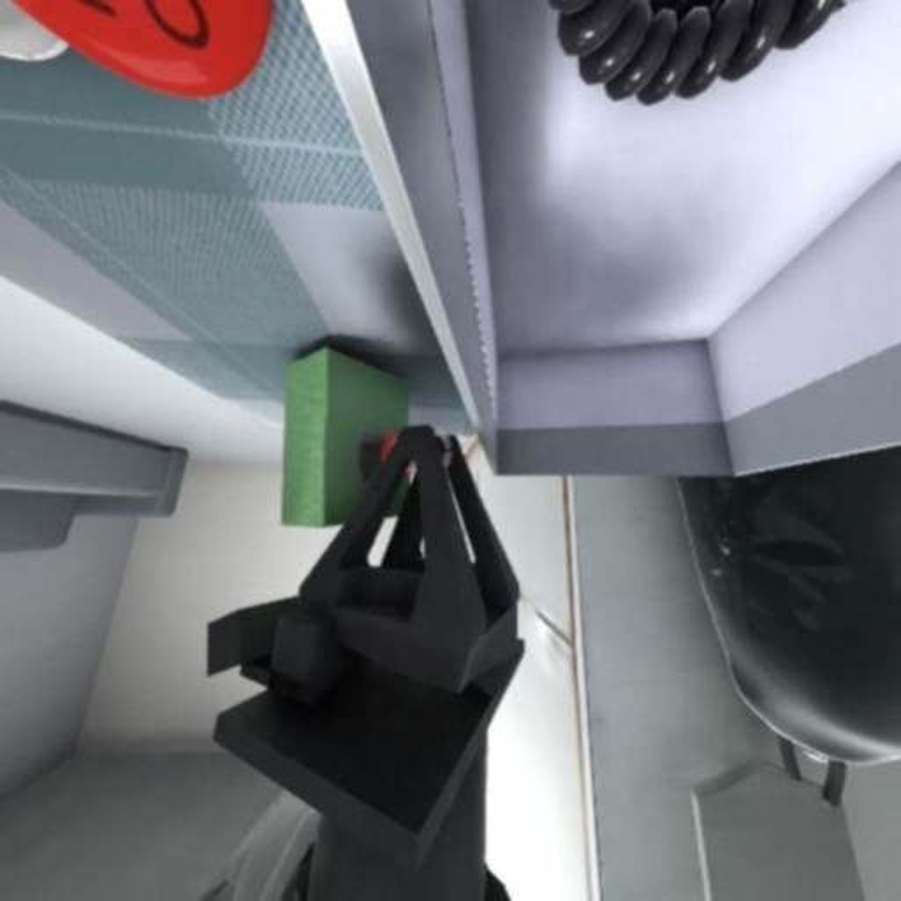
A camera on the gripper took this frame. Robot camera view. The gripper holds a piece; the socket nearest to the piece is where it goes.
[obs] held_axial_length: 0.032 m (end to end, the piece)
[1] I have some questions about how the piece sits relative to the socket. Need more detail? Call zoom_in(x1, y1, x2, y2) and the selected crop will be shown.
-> zoom_in(280, 360, 480, 560)
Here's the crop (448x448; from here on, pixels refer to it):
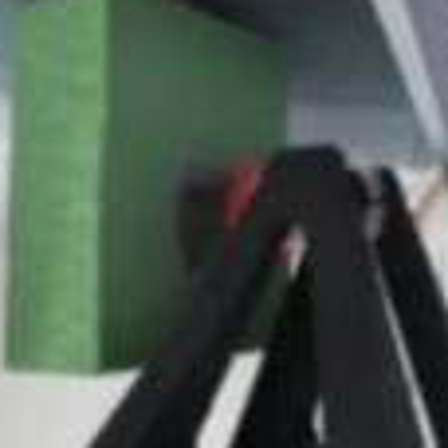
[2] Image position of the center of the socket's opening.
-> [217, 219]
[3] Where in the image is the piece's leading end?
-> [258, 215]
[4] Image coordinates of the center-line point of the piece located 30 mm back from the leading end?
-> [370, 200]
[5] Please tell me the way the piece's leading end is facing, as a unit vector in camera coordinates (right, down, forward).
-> [-0.83, 0.10, 0.54]
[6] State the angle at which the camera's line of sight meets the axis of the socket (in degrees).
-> 42.8 deg
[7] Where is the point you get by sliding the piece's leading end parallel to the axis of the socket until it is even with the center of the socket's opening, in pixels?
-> [198, 222]
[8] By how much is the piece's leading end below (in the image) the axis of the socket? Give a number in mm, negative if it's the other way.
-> 0
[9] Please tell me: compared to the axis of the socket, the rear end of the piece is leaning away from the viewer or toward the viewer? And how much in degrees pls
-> toward, 0.3 deg
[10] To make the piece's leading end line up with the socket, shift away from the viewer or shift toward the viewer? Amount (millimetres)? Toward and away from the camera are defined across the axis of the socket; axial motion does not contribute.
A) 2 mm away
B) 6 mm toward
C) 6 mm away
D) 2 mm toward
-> C
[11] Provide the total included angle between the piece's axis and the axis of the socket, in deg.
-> 0.3 deg
